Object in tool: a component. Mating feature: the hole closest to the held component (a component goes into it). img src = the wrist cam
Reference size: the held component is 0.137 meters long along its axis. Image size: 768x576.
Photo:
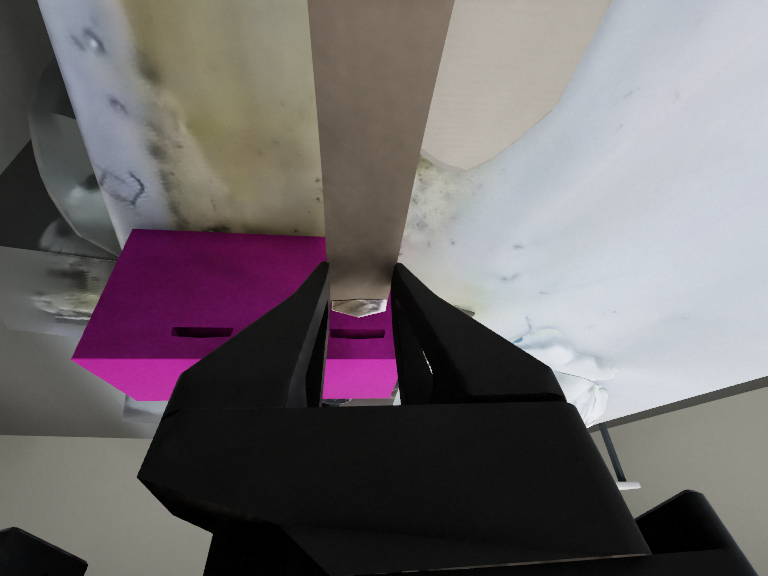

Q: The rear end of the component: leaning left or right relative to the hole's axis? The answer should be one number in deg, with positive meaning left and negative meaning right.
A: +1

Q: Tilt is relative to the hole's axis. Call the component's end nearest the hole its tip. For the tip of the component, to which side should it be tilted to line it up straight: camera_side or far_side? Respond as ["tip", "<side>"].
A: ["tip", "camera_side"]

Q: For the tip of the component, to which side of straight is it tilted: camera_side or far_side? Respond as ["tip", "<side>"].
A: ["tip", "far_side"]

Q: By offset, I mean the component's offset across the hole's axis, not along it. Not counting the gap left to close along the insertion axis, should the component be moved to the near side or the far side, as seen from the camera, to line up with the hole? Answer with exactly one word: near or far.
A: near
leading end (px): [358, 315]
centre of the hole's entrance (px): [357, 334]
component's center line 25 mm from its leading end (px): [360, 288]
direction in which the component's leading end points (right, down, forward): [-0.09, 0.51, 0.86]
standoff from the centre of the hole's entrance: 14.0 mm
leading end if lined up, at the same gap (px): [359, 320]
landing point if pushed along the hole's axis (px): [356, 329]
